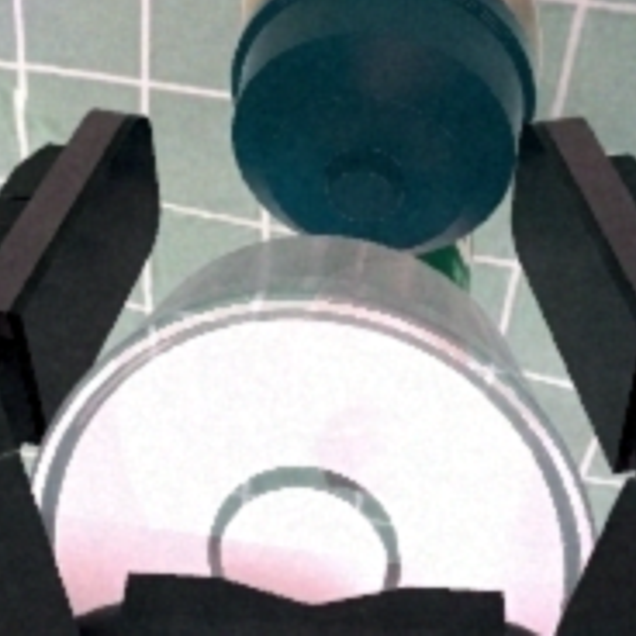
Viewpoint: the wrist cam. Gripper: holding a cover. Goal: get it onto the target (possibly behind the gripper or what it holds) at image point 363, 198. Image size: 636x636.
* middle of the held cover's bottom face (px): (321, 433)
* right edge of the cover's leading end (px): (532, 473)
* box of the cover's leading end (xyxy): [116, 234, 534, 621]
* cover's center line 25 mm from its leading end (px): (303, 558)
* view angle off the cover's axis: 27 deg
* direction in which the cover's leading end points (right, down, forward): [0.13, -0.19, 0.97]
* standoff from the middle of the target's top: 43 mm
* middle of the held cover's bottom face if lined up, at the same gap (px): (324, 443)
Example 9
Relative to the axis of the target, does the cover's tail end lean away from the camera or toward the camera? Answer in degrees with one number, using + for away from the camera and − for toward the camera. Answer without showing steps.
-25
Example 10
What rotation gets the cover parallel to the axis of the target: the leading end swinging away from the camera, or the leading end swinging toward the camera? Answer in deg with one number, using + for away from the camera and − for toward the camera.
-25
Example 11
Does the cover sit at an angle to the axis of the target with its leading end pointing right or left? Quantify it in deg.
left, 1 deg
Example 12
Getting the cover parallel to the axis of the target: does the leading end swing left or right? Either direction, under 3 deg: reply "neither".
neither
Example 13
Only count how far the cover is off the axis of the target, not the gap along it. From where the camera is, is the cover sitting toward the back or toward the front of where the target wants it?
front
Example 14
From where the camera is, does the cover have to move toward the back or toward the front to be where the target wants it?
back
